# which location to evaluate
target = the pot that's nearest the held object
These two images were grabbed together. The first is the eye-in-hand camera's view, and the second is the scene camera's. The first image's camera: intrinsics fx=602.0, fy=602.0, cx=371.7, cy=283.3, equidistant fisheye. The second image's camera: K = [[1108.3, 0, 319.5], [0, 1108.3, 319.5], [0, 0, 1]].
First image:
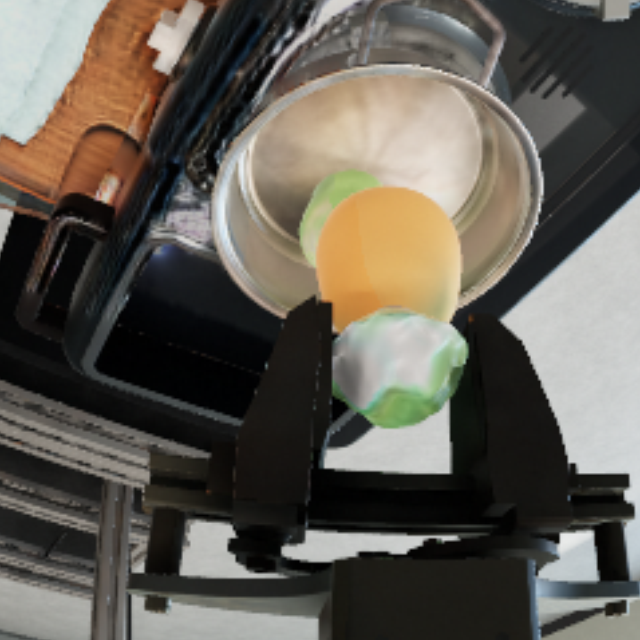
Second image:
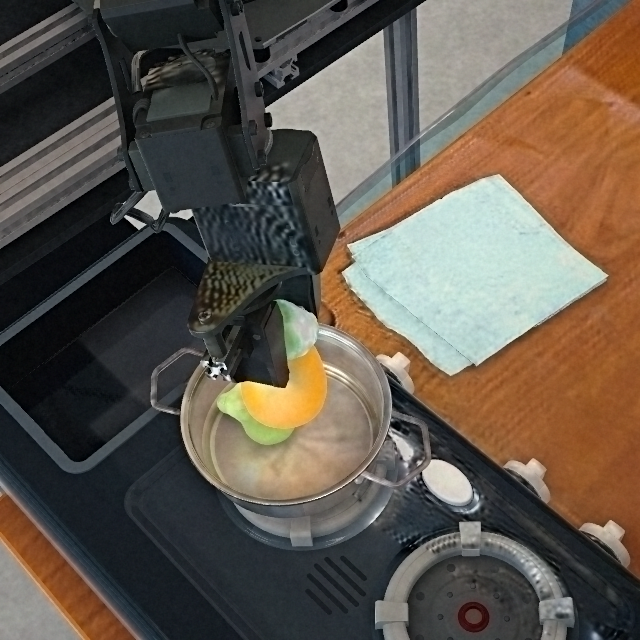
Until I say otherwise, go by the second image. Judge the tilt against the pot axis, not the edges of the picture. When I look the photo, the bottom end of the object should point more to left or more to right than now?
right
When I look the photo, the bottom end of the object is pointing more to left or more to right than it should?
left
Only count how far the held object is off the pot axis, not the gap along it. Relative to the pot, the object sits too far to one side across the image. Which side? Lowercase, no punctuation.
right
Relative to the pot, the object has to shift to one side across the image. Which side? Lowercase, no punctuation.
left
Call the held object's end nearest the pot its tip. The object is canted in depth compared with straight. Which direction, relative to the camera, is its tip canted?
Toward the camera
